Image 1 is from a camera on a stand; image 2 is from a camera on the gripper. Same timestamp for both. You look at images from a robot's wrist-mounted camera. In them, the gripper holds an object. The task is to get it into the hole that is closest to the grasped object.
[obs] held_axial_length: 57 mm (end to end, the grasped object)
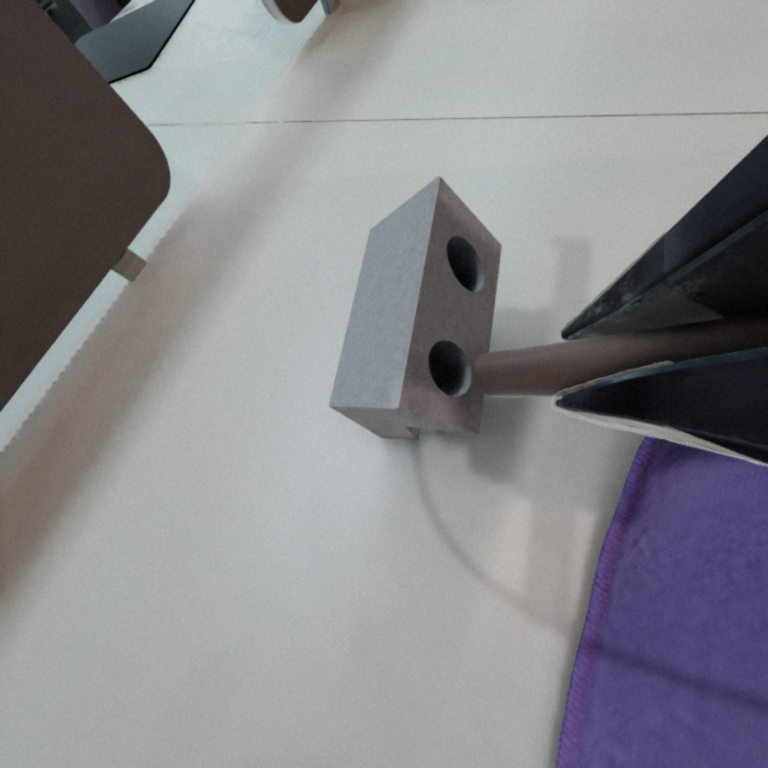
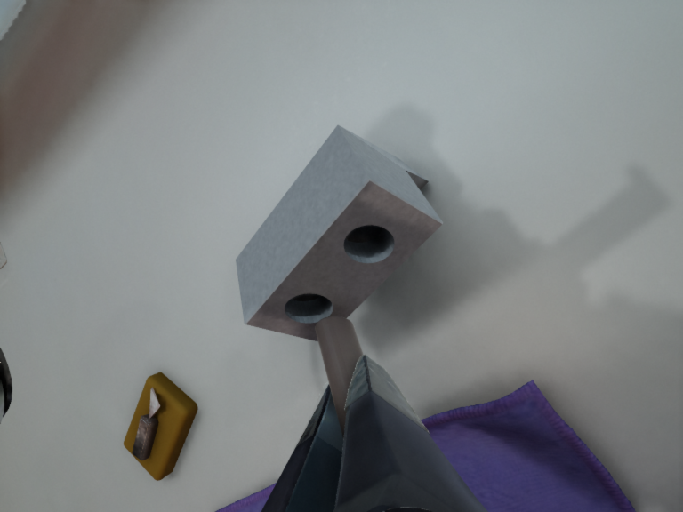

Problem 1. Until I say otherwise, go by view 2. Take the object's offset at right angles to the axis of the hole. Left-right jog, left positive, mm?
6.8 mm
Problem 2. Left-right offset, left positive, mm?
-6.8 mm
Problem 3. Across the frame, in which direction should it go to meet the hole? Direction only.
left
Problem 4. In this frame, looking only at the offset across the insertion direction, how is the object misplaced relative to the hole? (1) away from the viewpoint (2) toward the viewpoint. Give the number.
1
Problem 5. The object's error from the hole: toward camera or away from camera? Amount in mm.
Away from camera, 6.7 mm.
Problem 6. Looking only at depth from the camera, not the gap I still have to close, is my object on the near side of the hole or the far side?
It's on the far side.
